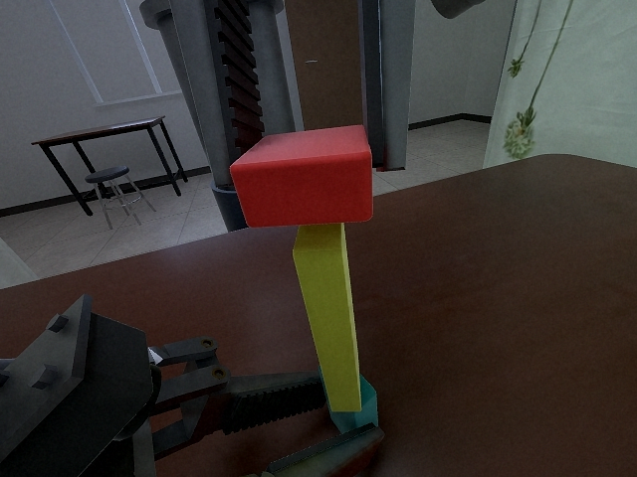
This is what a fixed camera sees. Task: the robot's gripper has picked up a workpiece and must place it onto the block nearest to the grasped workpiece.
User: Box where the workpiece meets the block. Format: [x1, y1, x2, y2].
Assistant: [220, 150, 400, 330]
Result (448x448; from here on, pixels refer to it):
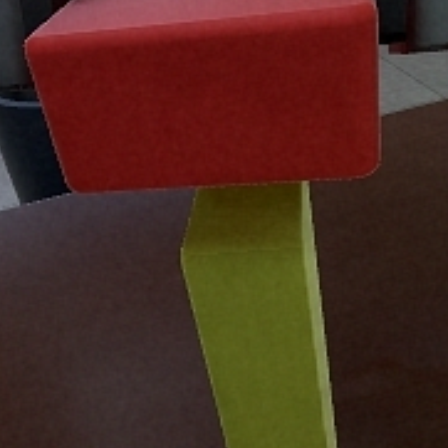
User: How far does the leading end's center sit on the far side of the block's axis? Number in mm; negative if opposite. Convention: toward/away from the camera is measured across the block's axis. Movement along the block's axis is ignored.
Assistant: -3.3
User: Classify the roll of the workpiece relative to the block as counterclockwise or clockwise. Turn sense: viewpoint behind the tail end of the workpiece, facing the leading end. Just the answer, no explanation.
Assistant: Clockwise
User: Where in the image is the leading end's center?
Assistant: (235, 122)
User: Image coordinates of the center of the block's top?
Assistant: (248, 180)
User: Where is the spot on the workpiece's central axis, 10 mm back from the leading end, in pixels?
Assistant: (221, 32)
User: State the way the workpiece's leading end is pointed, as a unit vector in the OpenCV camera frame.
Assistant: [0.13, 0.83, 0.54]
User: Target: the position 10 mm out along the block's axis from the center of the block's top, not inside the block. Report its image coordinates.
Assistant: (236, 104)
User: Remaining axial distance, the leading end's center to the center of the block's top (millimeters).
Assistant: 9.3 mm
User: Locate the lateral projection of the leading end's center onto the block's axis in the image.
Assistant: (237, 109)
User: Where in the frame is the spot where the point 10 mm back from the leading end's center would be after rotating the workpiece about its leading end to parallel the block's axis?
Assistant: (220, 32)
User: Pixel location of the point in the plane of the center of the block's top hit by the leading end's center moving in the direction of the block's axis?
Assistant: (246, 194)
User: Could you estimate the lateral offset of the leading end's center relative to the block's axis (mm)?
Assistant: 3.4
